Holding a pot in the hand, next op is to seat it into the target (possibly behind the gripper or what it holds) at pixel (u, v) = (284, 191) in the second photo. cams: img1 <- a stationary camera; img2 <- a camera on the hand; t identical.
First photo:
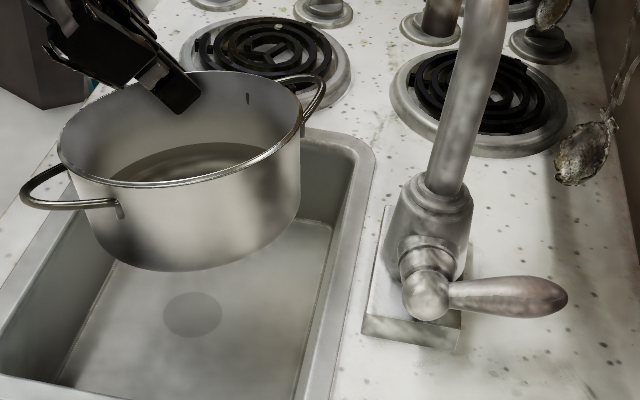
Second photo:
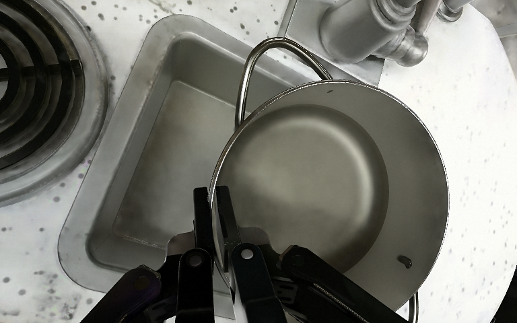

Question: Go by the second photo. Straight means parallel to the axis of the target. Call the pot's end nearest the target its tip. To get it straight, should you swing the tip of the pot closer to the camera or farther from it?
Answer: closer

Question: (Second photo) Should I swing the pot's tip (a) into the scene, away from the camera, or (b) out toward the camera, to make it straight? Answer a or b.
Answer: b

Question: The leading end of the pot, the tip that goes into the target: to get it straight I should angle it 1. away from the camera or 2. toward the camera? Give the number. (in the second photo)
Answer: 2

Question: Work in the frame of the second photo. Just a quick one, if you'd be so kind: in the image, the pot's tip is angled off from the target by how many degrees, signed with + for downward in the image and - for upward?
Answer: -8°

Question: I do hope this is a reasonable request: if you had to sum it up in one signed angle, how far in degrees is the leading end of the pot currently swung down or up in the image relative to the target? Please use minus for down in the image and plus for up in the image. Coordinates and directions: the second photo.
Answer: +8°
